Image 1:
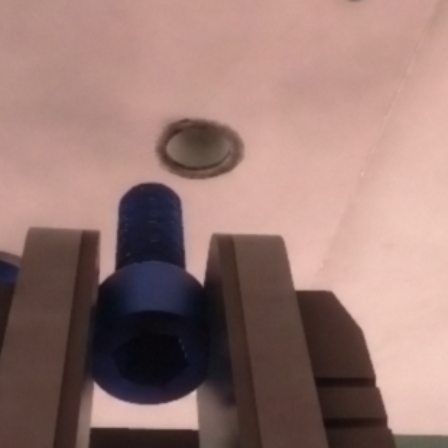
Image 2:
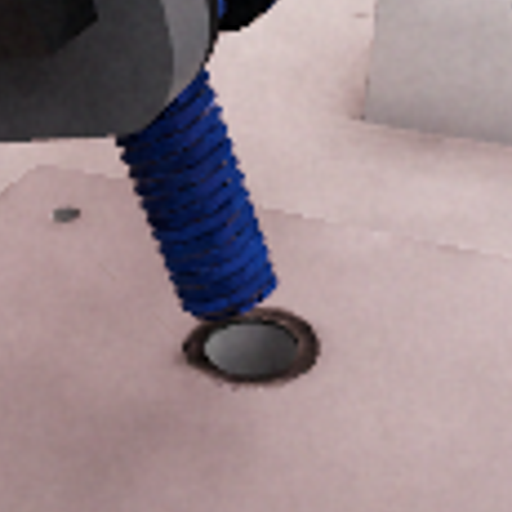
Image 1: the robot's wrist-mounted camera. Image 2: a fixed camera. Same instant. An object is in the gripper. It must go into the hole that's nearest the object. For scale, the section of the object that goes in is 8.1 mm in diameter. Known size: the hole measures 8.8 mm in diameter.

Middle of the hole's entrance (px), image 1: (198, 150)
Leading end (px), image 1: (150, 207)
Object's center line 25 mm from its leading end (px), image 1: (150, 339)
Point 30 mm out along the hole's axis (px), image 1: (203, 348)
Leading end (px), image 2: (229, 294)
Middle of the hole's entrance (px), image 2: (251, 345)
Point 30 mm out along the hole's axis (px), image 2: (262, 8)
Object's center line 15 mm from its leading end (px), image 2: (164, 117)
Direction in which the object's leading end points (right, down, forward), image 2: [0.35, 0.76, 0.55]
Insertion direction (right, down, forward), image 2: [0.05, 0.71, 0.70]
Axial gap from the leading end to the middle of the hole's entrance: 10 mm
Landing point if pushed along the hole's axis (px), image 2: (229, 387)
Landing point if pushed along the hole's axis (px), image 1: (151, 149)

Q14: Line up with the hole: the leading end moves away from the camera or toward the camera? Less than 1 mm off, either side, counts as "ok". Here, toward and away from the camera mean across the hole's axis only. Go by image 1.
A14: ok

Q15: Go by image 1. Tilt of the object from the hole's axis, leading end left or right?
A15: Left

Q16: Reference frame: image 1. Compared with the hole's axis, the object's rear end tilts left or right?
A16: Right

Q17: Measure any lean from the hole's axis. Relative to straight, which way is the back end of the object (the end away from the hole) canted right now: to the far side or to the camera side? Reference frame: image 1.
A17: Camera side

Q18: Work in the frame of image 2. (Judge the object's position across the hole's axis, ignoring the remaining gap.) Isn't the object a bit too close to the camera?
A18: Yes

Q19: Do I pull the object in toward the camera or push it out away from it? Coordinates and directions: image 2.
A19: Push it out away from the camera, 6 mm.
